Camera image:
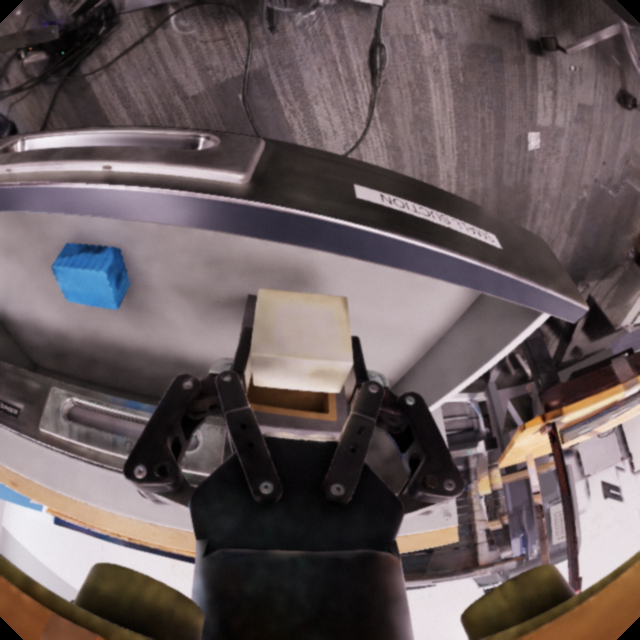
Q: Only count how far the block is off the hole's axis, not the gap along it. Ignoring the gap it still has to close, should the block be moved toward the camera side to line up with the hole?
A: Yes
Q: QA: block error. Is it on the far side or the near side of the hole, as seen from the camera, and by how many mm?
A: Far side, 2.5 mm
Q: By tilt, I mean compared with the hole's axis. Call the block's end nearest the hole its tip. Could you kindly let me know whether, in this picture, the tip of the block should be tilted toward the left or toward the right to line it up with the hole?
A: The tip should be tilted toward the left.
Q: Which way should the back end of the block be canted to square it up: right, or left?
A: It should be canted right.
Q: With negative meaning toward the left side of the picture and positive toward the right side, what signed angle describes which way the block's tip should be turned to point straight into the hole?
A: -6°
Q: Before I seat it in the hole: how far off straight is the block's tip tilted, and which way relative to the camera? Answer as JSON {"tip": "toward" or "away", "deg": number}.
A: {"tip": "away", "deg": 5}
